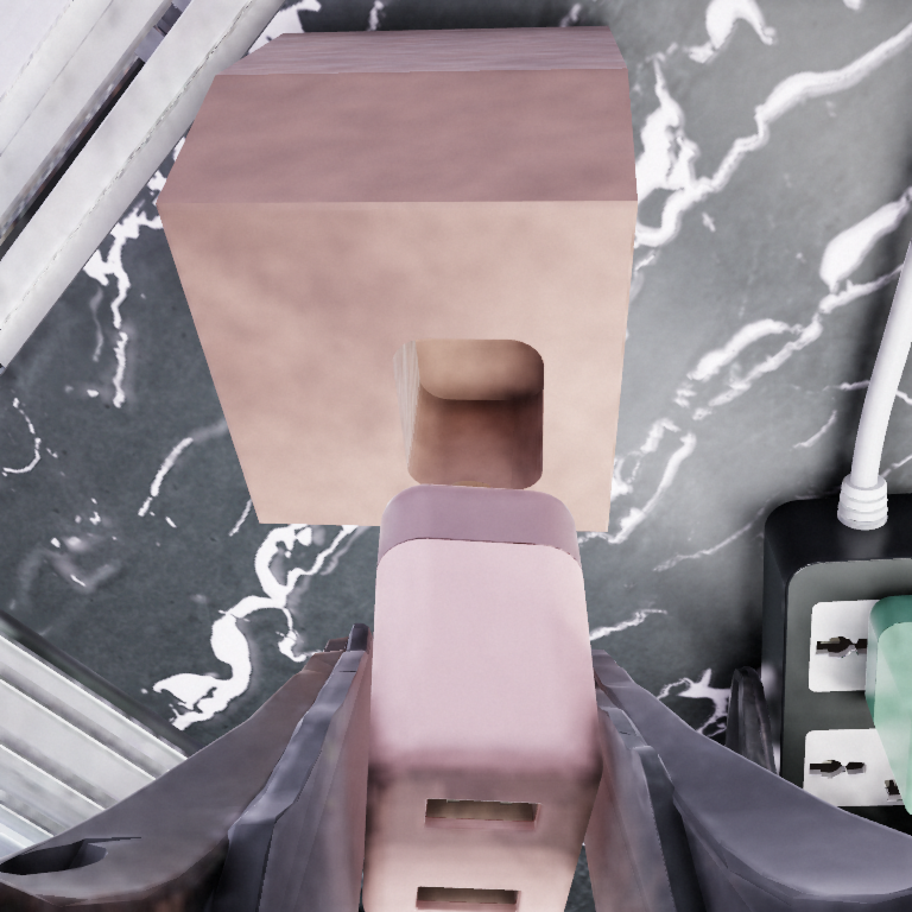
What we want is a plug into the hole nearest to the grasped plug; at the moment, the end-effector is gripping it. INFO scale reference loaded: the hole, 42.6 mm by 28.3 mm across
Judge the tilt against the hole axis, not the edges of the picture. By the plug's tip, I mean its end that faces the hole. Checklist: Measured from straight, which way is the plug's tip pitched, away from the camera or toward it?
The tip is pitched 11° away from the camera.
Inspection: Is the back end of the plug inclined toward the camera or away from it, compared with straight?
The back end is inclined 11° toward the camera.
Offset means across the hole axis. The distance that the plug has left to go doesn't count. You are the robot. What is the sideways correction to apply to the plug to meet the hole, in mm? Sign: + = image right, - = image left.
-0.8 mm
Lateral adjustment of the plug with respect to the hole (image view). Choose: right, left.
Left
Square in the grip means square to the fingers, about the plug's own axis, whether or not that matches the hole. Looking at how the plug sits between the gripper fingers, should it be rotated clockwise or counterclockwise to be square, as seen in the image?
Counterclockwise
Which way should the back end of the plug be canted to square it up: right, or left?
It should be canted left.
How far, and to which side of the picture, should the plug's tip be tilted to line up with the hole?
4° to the right
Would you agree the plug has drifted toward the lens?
Yes
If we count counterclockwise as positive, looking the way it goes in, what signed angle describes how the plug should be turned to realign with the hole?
7°
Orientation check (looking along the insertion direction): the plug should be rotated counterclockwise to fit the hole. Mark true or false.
True
